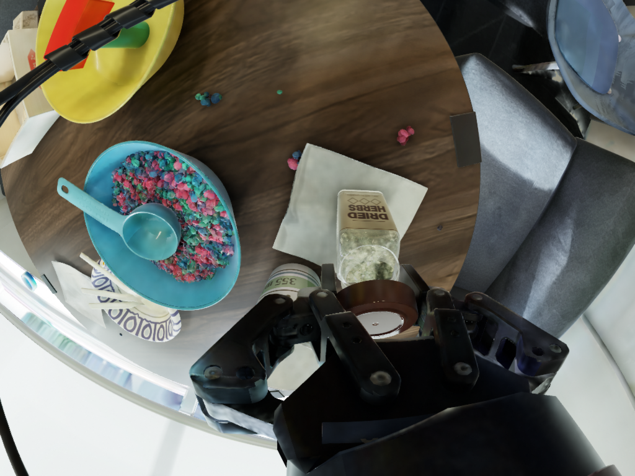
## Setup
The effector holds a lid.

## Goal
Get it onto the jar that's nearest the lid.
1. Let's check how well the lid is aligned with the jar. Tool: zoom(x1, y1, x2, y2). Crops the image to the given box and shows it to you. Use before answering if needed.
zoom(290, 180, 450, 340)
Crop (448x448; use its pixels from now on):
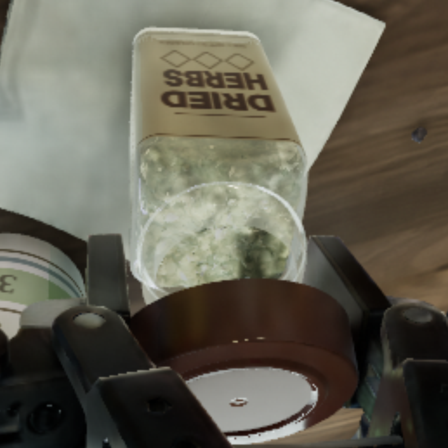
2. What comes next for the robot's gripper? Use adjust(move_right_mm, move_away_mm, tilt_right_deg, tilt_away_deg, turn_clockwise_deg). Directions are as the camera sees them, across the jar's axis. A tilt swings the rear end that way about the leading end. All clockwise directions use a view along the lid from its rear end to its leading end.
adjust(0.5, 6.9, 2, -15, 0)
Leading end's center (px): [233, 343]
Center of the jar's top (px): [226, 282]
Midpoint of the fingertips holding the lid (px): [209, 274]
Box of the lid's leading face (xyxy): [115, 276, 349, 395]
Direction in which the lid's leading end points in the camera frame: [0.02, -0.72, 0.69]
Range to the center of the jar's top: 17.3 cm
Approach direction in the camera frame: [0.06, -0.51, 0.86]
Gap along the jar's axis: 26.4 mm
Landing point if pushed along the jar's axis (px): [220, 258]
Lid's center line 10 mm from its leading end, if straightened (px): [238, 382]
